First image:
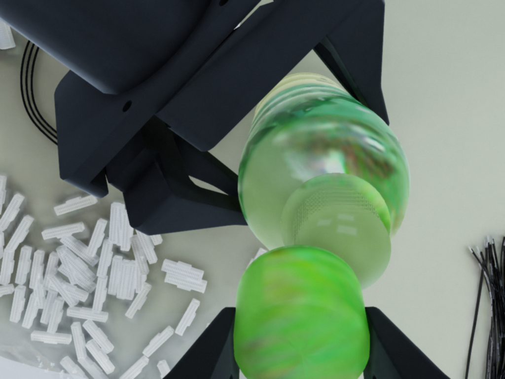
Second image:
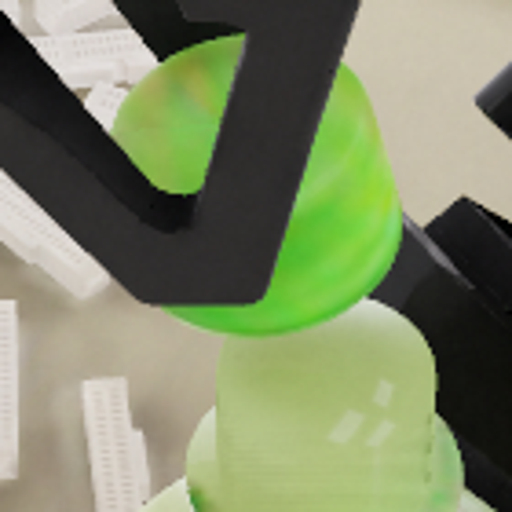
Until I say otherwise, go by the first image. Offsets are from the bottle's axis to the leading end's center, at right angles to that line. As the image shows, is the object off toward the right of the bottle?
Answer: No
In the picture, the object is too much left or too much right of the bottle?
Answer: Too much left
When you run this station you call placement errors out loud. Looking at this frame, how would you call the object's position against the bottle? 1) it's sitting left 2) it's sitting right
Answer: 1
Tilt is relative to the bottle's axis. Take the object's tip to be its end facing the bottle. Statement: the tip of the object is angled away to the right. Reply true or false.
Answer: true
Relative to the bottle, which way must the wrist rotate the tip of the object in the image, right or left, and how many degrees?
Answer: Left, 1.8 degrees
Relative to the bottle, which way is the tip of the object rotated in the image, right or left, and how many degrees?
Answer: Right, 1.8 degrees
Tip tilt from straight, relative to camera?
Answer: 11.4° toward the camera.
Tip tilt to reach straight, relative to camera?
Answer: 11.4° away from the camera.
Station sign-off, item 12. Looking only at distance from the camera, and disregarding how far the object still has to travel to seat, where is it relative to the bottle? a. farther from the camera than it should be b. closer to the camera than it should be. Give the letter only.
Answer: a
